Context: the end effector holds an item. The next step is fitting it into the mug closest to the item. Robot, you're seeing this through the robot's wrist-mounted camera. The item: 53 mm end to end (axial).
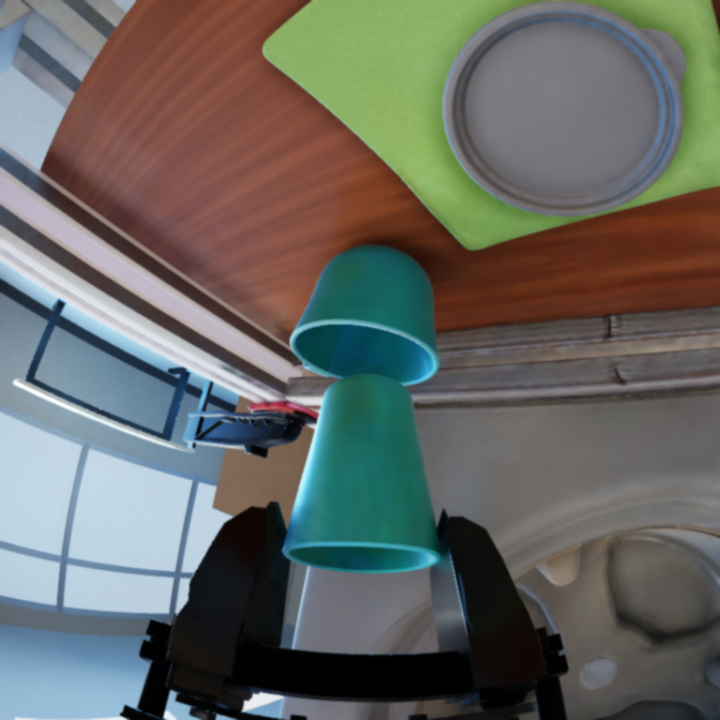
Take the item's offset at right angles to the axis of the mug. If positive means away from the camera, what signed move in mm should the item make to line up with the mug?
+11.8 mm
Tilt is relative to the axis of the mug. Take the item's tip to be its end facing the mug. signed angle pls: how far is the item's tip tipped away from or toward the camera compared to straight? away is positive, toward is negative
+20°
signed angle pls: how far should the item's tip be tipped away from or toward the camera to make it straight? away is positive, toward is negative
-20°
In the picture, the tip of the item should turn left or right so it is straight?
right
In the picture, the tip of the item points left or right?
left
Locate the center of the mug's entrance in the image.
(363, 360)
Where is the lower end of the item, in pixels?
(367, 401)
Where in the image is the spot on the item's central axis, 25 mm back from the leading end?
(365, 468)
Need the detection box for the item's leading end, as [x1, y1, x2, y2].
[323, 372, 412, 424]
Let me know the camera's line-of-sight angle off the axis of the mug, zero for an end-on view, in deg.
67
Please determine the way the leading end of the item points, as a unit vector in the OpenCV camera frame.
[0.04, -0.74, 0.67]
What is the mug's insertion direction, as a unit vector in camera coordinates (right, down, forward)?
[0.17, -0.91, 0.38]
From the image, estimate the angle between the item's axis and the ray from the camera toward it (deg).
54
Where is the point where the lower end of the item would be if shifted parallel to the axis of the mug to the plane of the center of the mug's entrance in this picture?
(376, 349)
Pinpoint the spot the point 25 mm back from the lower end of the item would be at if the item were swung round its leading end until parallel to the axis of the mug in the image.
(355, 474)
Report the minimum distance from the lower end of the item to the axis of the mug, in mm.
12.5
